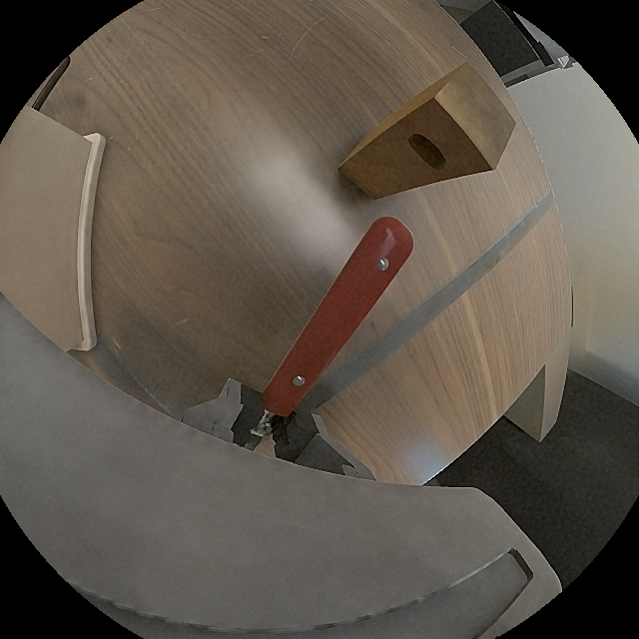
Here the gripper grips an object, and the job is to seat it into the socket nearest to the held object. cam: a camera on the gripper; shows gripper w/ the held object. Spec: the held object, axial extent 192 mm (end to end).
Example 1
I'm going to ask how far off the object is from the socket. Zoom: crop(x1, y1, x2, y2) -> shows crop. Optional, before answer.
crop(230, 110, 530, 410)
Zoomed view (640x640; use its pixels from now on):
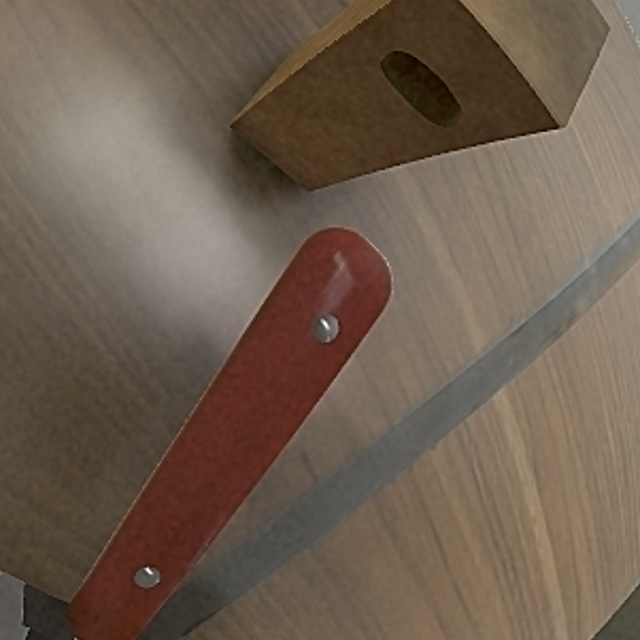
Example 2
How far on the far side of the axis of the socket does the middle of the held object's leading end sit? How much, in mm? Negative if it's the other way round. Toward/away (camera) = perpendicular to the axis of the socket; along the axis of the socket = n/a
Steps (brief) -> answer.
Leading end at (366, 243), socket at (422, 89)
Gap along the axis ≈ 33.5 mm
Pushed straight in, it lands at (453, 115)
Its miss has a component of 3.9 px away from the camera
Scale that way ≈ 3.18 px/mm
Offset = 3.9 / 3.18 = 1.2 mm
Final answer: +1.2
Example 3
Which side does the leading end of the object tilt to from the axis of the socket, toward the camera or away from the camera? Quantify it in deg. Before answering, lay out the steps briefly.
Leading end at (366, 243)
50 mm back along its center line: (196, 493)
If it were straight, that would be at (190, 494)
The difference has a component of 3.7 px away from the camera
At about 1.06 px/mm, that's 3.7 / 1.06 = 3.5 mm
Its tail end leans asin(3.5 / 50) = 4° that way, so its leading end points toward the camera
Final answer: toward, 4°
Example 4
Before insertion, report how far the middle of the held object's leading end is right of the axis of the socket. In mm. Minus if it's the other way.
+7.2
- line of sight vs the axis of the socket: 50°
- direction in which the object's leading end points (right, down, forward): [0.56, -0.82, -0.17]
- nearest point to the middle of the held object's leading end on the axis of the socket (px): (331, 215)
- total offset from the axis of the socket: 7.3 mm
